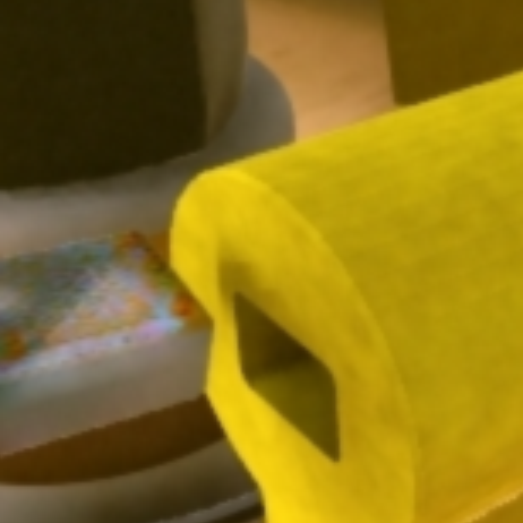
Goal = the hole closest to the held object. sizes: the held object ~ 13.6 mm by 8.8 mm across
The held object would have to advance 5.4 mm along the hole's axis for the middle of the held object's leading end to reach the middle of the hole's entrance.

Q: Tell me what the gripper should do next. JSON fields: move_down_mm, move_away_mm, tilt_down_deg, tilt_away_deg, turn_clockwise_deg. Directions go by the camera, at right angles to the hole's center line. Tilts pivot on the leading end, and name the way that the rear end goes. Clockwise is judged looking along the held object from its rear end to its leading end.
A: {"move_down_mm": 8.6, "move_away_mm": -0.4, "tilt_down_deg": 7, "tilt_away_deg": 2, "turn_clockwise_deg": -8}
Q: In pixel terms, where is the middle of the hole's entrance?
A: [286, 376]
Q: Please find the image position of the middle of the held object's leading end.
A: [177, 310]
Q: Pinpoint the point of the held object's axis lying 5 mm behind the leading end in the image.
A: [111, 326]
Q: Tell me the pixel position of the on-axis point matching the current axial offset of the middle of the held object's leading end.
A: [223, 403]
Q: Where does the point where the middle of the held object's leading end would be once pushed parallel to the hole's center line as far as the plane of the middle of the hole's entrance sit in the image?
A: [241, 285]
